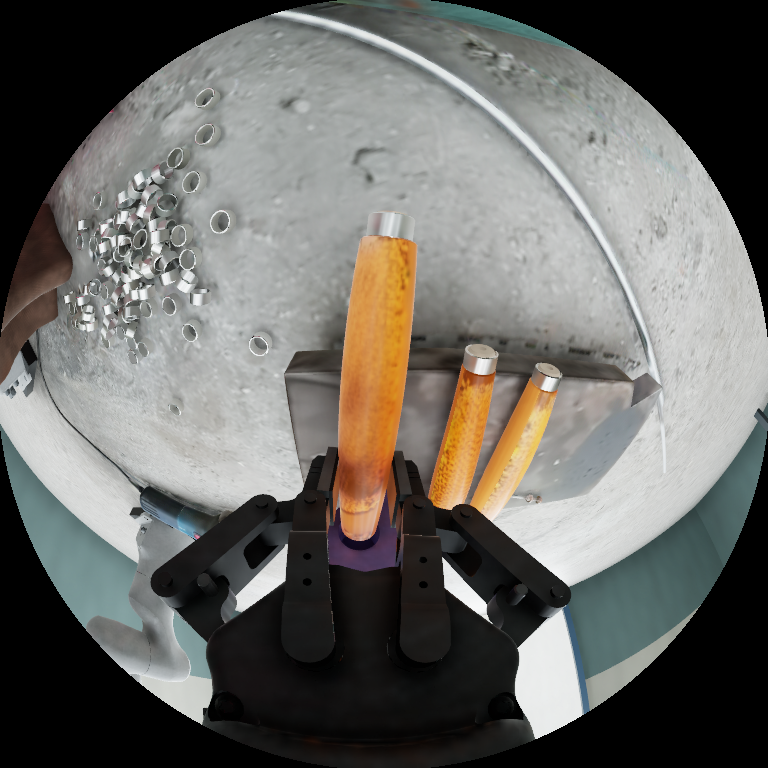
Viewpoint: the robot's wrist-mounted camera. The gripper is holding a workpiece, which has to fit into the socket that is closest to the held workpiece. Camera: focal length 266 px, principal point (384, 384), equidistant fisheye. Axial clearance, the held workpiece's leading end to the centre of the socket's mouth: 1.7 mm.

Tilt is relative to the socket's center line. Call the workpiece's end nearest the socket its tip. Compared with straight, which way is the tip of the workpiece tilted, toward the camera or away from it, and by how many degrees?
Toward the camera, 10°

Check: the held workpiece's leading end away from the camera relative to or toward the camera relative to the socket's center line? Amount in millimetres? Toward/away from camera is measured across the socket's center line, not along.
Away, 2 mm

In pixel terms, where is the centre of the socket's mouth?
(359, 531)

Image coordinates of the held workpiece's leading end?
(358, 527)

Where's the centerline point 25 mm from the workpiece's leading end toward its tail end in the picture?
(360, 504)

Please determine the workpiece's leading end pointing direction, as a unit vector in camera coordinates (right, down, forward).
[-0.11, 0.91, 0.41]

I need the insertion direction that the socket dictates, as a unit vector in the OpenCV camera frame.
[-0.11, 0.82, 0.56]

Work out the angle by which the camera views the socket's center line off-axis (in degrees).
24°

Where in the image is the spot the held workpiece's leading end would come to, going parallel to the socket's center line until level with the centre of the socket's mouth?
(358, 528)

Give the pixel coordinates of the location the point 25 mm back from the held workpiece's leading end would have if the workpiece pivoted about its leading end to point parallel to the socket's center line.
(360, 510)
